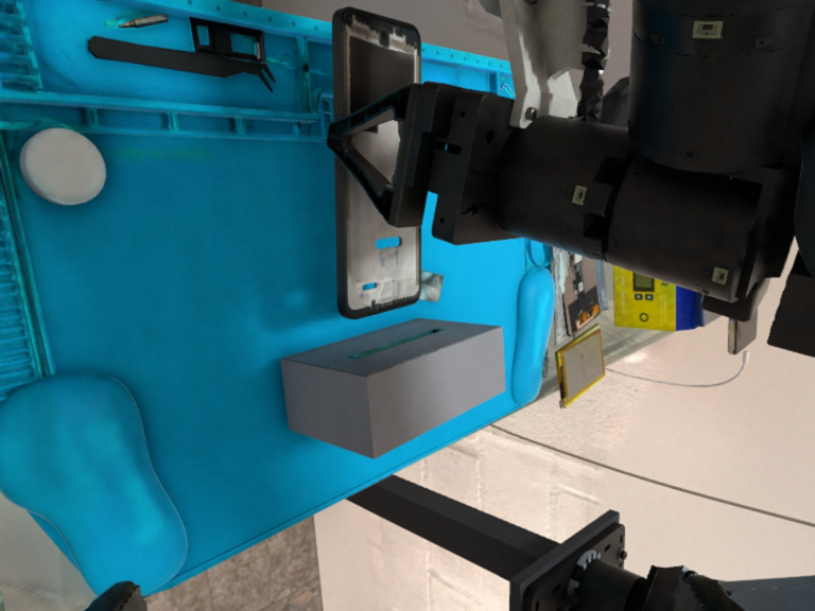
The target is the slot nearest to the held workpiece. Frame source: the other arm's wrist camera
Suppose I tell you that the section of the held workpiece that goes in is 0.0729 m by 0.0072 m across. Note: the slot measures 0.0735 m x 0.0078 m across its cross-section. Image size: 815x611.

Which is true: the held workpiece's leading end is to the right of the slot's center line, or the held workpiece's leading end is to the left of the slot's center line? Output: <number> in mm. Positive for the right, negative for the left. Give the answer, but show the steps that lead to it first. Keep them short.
Leading end at [382, 311], slot at [399, 342]
Gap along the axis ≈ 21.3 mm
Pushed straight in, it lands at [385, 344]
Its miss has a component of 14.4 px to the left
Scale that way ≈ 1.61 px/mm
Offset = 14.4 / 1.61 = 8.9 mm
Final answer: -8.9
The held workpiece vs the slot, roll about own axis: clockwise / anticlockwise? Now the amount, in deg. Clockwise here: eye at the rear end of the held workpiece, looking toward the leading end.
Anticlockwise, 5 degrees
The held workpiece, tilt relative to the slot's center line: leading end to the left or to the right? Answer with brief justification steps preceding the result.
Leading end at [382, 311]
50 mm back along its center line: [380, 229]
If it were straight, that would be at [375, 229]
The difference has a component of 5.2 px to the right
At about 1.68 px/mm, that's 5.2 / 1.68 = 3.1 mm
Its rear end leans asin(3.1 / 50) = 4° that way, so its leading end points to the left
Final answer: Left
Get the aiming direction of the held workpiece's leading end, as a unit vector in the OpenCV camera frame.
[0.01, 0.98, 0.19]
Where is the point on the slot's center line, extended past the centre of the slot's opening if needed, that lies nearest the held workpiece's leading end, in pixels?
[397, 308]
